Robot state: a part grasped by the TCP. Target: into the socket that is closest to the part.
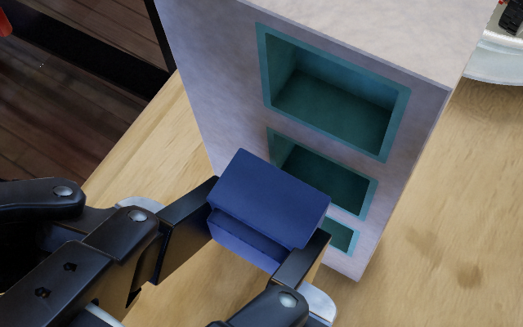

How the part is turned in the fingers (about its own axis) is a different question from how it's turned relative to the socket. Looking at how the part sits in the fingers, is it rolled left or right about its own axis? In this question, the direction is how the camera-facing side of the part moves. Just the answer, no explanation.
right
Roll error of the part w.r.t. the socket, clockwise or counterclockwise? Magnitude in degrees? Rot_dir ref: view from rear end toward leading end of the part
clockwise, 4°
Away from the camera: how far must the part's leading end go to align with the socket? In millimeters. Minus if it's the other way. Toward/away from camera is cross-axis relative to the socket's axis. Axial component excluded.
1.7
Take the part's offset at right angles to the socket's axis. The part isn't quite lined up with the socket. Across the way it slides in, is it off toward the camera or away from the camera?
toward
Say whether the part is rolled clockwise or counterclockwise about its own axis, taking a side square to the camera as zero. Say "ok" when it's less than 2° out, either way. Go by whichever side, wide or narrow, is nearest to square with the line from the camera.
counterclockwise
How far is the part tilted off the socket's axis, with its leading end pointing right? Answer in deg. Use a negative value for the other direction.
0
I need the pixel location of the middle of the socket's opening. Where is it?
(318, 177)
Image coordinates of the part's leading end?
(283, 188)
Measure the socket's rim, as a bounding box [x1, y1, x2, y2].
[273, 132, 370, 216]
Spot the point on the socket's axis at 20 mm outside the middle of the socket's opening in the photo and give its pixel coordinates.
(288, 227)
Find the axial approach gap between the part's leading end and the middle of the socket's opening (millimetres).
10.2 mm
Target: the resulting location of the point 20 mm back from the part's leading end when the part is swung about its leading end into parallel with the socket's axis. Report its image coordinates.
(251, 241)
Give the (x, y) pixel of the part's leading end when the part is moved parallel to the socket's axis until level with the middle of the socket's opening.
(298, 163)
